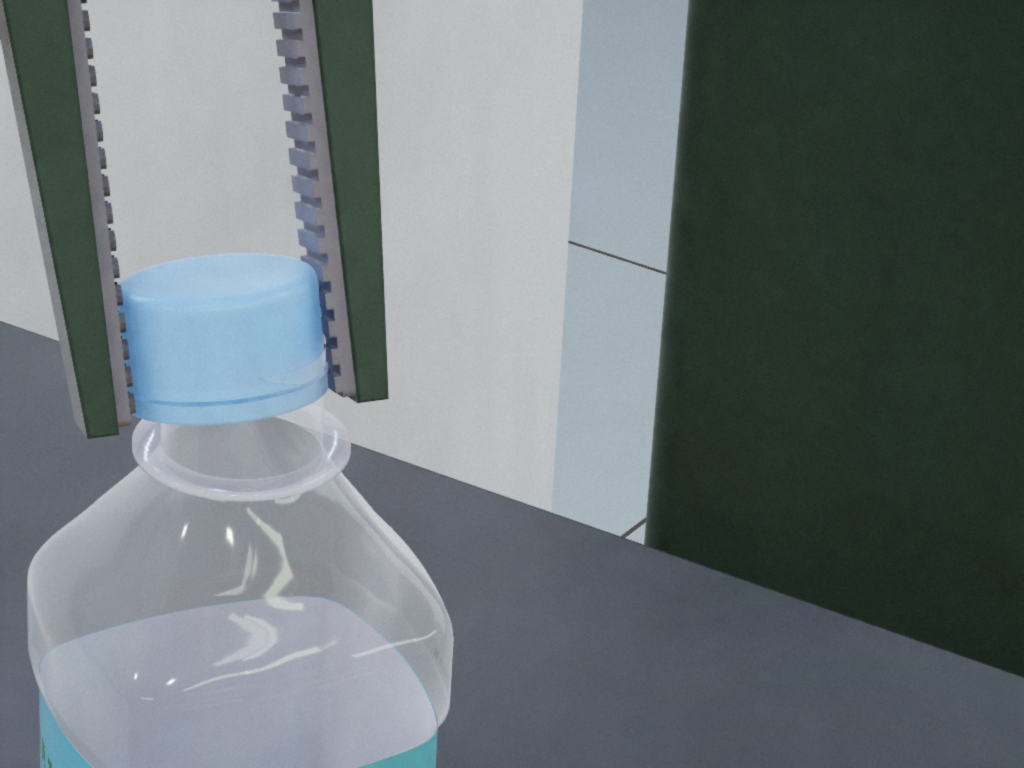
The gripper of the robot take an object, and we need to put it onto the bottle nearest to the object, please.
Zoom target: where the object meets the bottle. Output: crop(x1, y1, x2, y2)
crop(40, 230, 450, 640)
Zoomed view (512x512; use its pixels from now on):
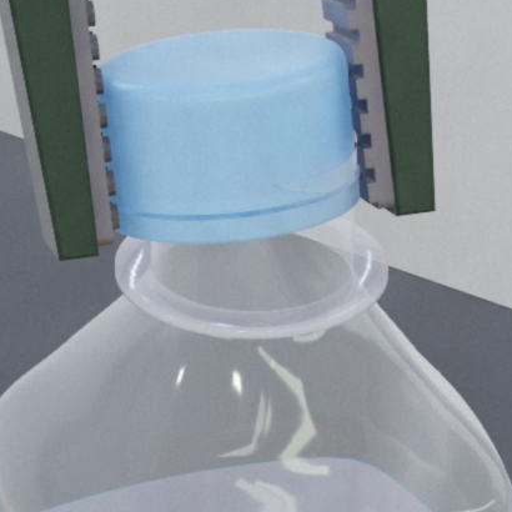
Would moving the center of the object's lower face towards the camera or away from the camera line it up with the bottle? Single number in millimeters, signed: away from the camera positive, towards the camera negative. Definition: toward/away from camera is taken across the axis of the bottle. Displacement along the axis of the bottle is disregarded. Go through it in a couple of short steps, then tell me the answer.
Leading end at (233, 207), bottle at (251, 261)
Gap along the axis ≈ 7.3 mm
Pushed straight on, it lands at (232, 259)
Its miss has a component of 1.9 px away from the camera
Scale that way ≈ 3.9 px/mm
Offset = 1.9 / 3.9 = 0.5 mm
=> -0.5
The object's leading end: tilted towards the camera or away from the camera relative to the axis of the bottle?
Towards
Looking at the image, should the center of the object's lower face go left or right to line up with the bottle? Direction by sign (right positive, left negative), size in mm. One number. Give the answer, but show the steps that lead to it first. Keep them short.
Leading end at (233, 207), bottle at (251, 261)
Gap along the axis ≈ 7.3 mm
Pushed straight on, it lands at (232, 259)
Its miss has a component of 19.7 px left
Scale that way ≈ 8.15 px/mm
Offset = 19.7 / 8.15 = 2.4 mm
=> +2.4
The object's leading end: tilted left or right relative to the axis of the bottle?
Right
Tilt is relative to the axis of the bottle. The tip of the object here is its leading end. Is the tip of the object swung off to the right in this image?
Yes.
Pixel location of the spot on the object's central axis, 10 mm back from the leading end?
(225, 128)
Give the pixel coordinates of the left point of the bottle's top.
(113, 259)
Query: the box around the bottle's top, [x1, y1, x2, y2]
[114, 197, 389, 328]
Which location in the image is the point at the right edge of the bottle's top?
(389, 263)
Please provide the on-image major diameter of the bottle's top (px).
275
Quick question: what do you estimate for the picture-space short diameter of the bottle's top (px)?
131
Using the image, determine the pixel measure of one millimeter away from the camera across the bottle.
3.9
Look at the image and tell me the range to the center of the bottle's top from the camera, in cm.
52.9 cm
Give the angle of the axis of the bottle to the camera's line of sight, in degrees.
61
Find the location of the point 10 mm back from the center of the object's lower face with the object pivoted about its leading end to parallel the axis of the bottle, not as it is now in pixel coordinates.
(234, 134)
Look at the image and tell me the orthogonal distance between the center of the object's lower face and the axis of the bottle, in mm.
2.5
